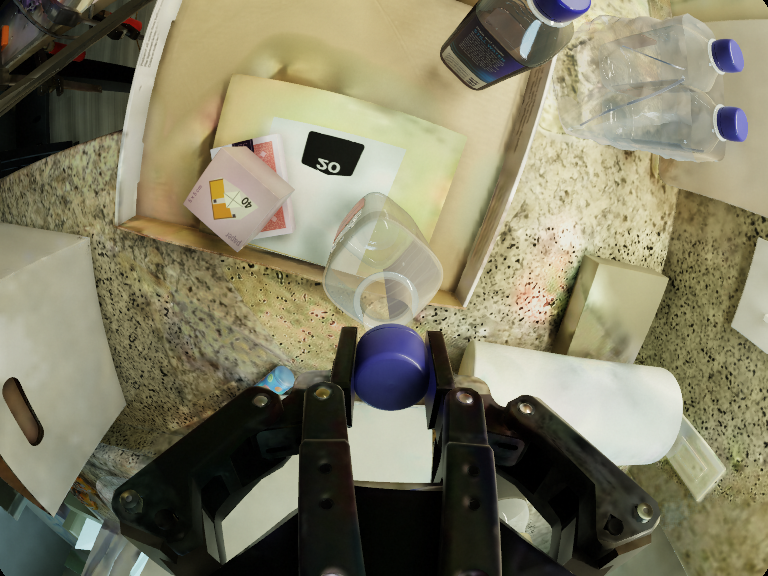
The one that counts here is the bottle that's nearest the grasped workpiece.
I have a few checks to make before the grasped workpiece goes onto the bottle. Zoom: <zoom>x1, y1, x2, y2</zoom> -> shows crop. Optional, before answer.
<zoom>310, 290, 450, 430</zoom>
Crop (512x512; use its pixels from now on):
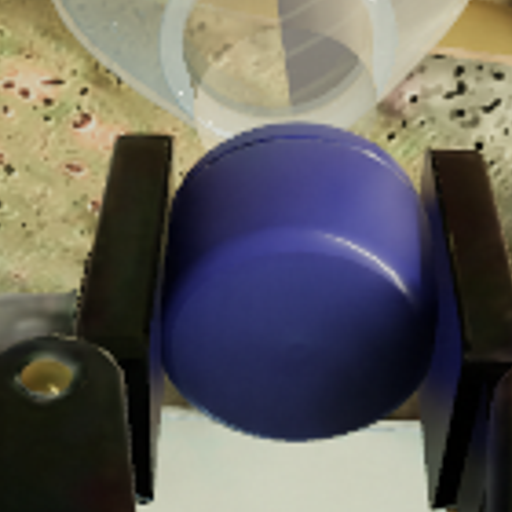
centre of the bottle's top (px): (286, 111)
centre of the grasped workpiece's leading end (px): (296, 226)
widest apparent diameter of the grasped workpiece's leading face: 254 px
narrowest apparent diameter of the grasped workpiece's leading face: 206 px
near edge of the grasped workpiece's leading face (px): (282, 117)
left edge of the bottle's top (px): (194, 122)
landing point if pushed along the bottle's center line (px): (286, 148)
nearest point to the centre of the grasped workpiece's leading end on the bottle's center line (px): (296, 188)
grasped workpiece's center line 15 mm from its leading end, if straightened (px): (306, 309)
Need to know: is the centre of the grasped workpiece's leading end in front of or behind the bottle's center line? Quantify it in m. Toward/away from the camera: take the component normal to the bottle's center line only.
0.0053 m behind
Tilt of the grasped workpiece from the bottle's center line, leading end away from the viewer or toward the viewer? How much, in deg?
1 degree away
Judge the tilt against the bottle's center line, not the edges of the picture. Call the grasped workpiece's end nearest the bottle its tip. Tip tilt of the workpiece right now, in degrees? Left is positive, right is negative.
-4°
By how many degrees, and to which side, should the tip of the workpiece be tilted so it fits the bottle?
4° to the left
